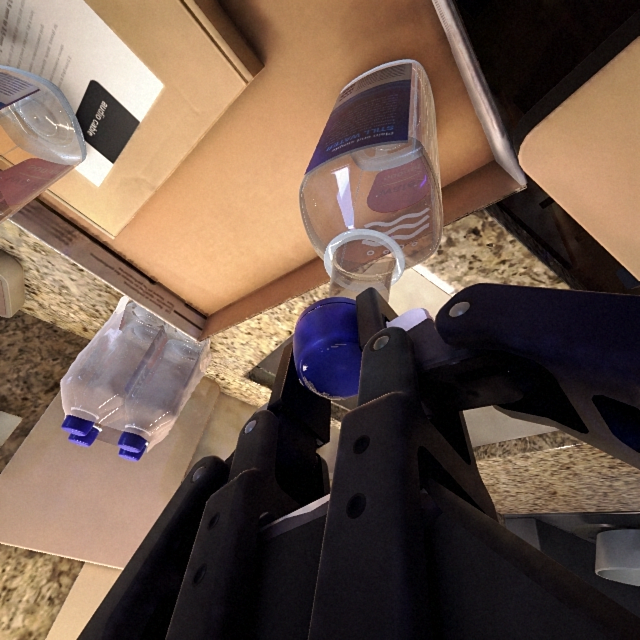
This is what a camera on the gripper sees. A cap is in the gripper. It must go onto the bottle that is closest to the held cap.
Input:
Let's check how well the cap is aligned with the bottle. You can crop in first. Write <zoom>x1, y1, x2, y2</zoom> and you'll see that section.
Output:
<zoom>260, 240, 420, 400</zoom>
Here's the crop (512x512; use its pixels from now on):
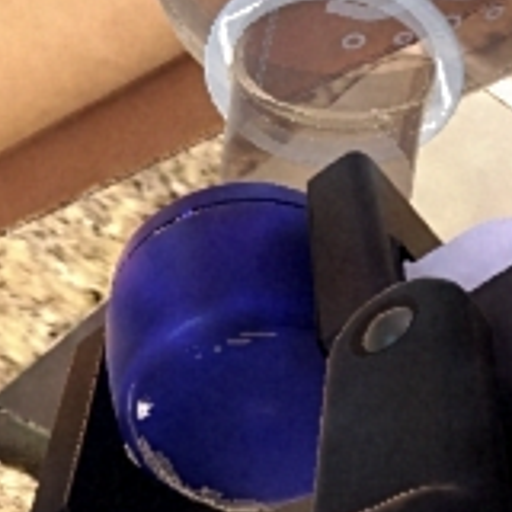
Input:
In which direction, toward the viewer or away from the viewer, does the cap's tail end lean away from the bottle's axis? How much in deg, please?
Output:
toward, 16°
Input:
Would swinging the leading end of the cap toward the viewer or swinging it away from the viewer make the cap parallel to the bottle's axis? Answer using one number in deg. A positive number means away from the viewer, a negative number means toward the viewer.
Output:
-16
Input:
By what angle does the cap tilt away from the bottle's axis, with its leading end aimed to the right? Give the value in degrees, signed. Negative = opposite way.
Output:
-13
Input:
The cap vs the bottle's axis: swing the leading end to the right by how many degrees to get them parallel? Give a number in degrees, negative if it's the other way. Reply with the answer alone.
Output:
+13
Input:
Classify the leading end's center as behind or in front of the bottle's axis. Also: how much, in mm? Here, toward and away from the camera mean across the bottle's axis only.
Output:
behind, 5.2 mm
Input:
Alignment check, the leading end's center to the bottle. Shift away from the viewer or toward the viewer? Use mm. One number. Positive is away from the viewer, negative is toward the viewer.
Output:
-5.2
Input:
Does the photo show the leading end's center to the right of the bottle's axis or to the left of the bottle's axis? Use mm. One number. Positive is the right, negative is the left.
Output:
-6.3
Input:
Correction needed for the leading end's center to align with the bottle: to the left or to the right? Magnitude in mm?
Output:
right, 6.3 mm
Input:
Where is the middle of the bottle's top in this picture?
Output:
(313, 180)
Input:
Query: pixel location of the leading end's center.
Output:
(239, 286)
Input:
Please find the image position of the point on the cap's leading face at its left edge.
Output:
(110, 280)
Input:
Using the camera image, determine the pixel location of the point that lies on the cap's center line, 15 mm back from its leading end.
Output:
(253, 375)
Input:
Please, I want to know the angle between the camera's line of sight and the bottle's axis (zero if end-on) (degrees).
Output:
47°
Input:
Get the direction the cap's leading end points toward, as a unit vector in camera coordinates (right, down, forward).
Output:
[-0.06, -0.59, 0.80]
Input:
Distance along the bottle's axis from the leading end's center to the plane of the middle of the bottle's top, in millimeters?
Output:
13.5 mm
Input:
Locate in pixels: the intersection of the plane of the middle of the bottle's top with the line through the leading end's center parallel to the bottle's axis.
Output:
(257, 199)
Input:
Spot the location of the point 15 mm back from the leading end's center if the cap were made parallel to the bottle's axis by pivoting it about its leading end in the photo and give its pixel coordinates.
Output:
(217, 396)
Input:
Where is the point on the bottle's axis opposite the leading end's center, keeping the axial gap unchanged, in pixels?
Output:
(299, 268)
